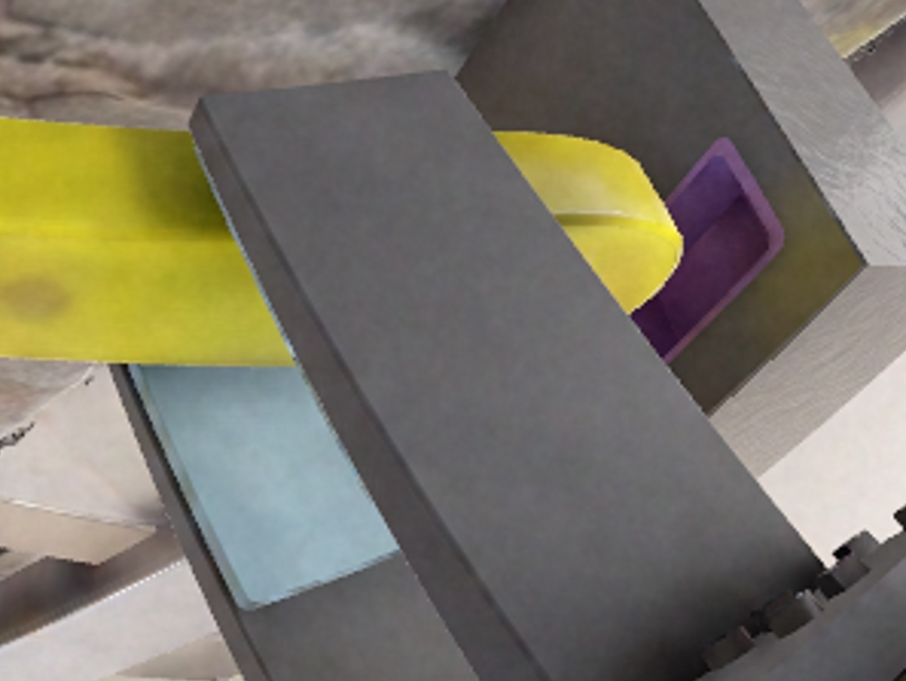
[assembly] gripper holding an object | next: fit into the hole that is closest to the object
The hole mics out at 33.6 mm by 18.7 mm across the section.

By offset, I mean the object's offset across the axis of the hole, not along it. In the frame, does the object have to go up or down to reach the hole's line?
It has to go down in the frame.
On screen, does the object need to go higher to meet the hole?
No
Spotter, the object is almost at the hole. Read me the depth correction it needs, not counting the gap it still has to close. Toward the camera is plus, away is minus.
-6.8 mm
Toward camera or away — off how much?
6.8 mm toward the camera.
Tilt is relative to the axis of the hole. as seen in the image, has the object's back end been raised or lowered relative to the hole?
it's been lowered.
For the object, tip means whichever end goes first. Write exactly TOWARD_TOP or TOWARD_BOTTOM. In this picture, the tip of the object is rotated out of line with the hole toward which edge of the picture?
TOWARD_TOP
